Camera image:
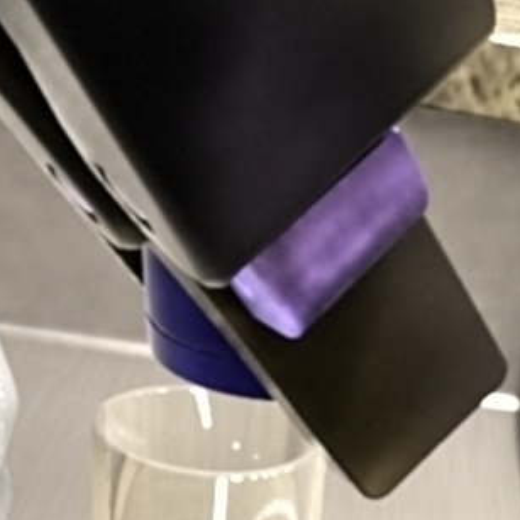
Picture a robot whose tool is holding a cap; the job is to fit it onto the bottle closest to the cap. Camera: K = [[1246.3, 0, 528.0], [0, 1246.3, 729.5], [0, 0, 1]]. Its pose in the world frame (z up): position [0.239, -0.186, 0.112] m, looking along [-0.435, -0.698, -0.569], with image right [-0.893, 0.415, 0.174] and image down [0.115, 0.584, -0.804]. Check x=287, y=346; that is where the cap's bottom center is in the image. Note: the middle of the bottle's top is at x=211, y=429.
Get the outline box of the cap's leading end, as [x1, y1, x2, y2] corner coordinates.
[149, 296, 420, 404]
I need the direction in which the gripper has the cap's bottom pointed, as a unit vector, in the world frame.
[-0.10, -0.03, -1.00]
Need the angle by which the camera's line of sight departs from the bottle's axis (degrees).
67 deg
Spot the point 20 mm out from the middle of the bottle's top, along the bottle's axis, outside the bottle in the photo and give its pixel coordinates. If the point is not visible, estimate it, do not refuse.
x=217, y=243
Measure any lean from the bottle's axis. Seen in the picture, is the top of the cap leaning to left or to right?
left
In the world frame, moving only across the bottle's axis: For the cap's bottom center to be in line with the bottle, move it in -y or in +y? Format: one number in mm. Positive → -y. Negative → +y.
-4.4
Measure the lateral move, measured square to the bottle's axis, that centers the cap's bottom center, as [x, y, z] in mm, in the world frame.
[9.3, 4.4, 0.0]
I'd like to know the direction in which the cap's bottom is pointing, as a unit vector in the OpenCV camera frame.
[-0.10, 0.77, 0.63]
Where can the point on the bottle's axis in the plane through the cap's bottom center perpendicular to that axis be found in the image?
x=213, y=359
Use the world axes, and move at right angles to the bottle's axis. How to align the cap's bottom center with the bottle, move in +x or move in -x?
+x
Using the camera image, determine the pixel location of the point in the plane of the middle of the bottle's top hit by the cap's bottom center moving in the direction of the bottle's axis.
x=283, y=412
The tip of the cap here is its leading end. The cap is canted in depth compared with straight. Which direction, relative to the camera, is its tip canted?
Away from the camera
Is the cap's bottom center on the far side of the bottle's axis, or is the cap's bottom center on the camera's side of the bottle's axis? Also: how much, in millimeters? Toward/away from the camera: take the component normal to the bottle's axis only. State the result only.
far side, 6.8 mm
